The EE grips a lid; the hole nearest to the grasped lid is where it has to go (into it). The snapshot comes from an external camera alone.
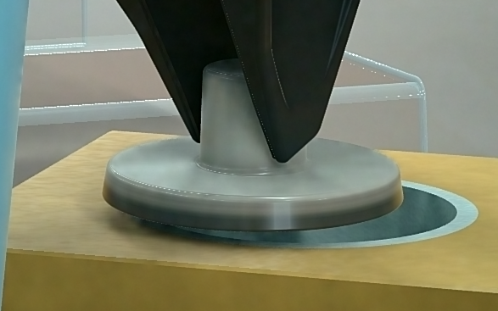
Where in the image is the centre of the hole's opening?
(301, 208)
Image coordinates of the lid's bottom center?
(252, 196)
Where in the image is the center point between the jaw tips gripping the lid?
(255, 136)
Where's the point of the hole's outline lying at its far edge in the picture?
(300, 175)
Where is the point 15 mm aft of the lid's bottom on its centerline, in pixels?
(253, 124)
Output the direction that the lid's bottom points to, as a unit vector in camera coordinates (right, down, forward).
[-0.01, 0.98, 0.19]
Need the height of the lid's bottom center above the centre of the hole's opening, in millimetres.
4.4 mm
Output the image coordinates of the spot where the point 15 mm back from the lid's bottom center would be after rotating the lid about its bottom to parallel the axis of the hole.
(253, 124)
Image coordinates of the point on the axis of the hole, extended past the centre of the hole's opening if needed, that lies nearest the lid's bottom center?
(301, 187)
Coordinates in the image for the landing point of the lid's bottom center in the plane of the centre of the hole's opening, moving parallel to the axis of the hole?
(252, 217)
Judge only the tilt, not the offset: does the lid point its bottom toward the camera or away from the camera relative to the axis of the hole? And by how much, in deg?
away, 1 degree
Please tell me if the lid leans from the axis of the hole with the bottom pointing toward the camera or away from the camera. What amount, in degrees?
away, 1 degree
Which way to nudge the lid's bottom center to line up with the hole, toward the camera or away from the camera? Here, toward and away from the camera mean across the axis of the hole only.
away
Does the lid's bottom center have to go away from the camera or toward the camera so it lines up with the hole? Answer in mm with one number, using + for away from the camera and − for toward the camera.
+9.5
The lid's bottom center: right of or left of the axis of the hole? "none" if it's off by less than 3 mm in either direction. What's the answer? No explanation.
left
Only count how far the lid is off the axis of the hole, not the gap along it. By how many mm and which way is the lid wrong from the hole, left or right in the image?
10.0 mm left
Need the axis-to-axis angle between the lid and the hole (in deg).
1 degree
